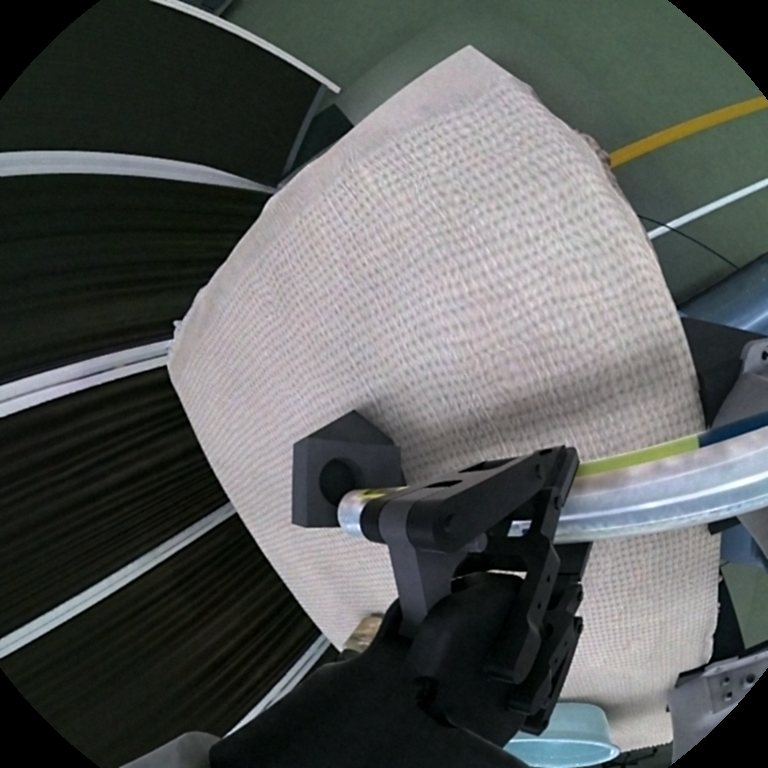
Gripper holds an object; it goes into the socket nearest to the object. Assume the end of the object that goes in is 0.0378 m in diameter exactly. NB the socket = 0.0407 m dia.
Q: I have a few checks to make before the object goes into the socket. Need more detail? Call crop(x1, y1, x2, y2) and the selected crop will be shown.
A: crop(270, 400, 430, 560)
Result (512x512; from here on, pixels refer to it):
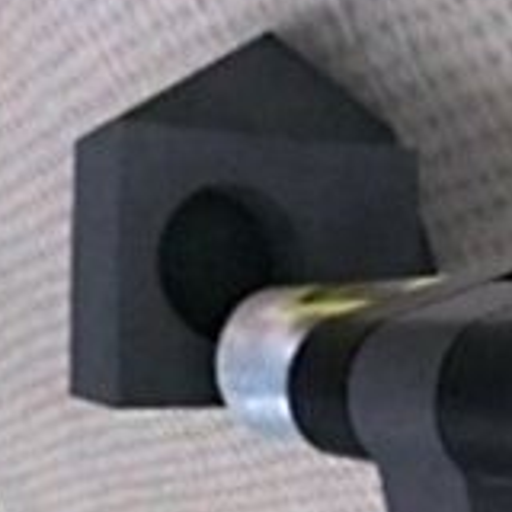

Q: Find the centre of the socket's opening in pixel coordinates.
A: [233, 262]

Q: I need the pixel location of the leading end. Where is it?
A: [277, 363]

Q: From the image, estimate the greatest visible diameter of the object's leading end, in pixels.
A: 149 px

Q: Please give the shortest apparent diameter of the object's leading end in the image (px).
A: 121 px

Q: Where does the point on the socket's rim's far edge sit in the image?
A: [305, 264]

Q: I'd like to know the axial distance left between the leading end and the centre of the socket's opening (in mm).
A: 4.7 mm

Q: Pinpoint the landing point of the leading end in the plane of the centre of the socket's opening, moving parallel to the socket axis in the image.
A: [268, 362]

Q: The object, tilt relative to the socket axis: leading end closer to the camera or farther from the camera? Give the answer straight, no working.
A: Closer

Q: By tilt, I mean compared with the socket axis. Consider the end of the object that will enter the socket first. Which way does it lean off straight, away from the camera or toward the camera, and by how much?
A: Toward the camera, 10°

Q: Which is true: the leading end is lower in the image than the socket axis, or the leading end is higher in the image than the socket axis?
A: Lower

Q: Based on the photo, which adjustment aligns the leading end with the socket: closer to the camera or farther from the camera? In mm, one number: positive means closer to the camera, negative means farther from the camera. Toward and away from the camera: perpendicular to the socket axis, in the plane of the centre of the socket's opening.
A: +9.5

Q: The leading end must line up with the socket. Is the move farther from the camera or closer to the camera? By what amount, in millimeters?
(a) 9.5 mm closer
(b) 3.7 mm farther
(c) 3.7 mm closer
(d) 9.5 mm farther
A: a

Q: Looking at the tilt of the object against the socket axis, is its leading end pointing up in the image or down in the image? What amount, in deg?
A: 0°
